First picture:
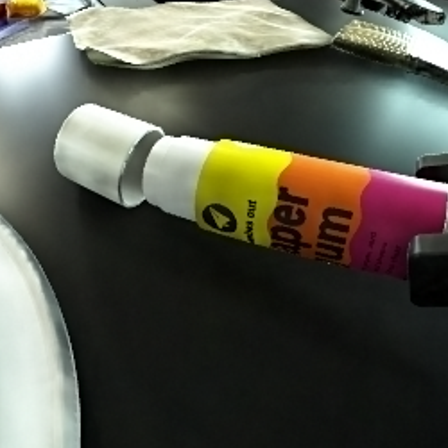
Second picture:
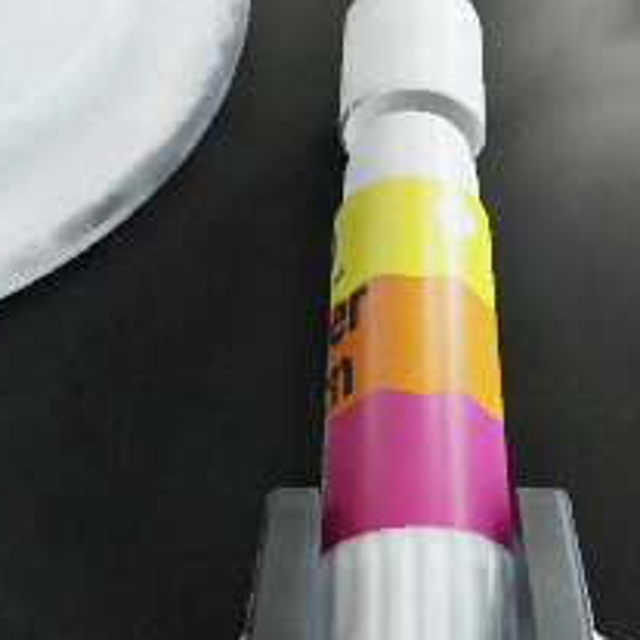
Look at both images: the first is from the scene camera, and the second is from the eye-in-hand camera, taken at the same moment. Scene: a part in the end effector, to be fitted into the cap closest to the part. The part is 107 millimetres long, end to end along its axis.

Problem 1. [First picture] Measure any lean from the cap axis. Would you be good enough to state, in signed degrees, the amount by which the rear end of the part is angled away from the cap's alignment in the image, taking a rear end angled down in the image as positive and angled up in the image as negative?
-6°
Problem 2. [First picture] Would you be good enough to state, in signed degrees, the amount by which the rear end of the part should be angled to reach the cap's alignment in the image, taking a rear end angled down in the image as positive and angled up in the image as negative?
+6°
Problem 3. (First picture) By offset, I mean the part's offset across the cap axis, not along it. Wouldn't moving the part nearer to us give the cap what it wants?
No
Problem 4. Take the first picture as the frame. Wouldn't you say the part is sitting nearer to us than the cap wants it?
Yes
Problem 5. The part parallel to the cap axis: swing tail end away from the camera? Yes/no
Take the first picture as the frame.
yes
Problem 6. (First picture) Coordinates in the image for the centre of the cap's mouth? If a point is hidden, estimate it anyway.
(144, 168)
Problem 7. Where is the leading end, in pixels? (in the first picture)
(161, 170)
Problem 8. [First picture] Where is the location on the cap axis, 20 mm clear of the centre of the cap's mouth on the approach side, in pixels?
(194, 188)
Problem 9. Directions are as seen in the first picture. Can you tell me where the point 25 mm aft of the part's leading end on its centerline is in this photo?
(229, 187)
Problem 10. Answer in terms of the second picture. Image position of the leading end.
(410, 156)
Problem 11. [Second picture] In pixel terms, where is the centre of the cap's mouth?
(412, 136)
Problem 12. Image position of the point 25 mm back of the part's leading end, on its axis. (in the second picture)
(412, 249)
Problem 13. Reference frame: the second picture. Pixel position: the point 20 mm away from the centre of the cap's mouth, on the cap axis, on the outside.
(411, 216)
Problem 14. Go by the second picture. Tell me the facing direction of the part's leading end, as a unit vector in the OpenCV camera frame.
[-0.03, -0.84, 0.55]
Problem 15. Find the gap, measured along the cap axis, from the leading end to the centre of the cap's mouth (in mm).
7.1
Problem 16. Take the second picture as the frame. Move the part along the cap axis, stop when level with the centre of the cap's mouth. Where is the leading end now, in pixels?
(411, 129)
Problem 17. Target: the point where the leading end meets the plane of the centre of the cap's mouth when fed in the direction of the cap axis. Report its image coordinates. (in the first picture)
(143, 163)
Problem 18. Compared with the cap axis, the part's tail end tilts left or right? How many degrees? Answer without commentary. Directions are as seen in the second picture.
1 degree right
